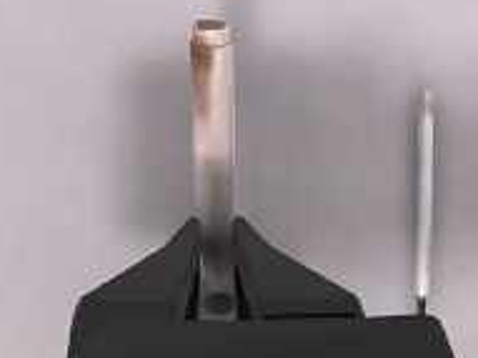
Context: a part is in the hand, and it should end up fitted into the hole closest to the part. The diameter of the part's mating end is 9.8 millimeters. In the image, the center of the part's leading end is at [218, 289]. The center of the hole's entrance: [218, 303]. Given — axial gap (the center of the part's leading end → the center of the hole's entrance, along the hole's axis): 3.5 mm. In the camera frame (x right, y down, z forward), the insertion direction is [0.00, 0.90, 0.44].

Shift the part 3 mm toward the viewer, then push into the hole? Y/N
Yes. It's already straight, so go ahead.
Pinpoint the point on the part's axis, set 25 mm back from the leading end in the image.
[216, 224]
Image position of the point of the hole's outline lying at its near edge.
[219, 314]
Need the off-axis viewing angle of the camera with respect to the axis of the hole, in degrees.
49
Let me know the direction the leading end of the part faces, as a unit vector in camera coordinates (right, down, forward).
[0.00, 0.89, 0.46]
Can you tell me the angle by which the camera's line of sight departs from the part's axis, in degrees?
49
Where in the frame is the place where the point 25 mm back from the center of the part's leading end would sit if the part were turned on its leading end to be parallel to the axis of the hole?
[216, 223]
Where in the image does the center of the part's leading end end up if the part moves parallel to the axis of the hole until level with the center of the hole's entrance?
[218, 297]
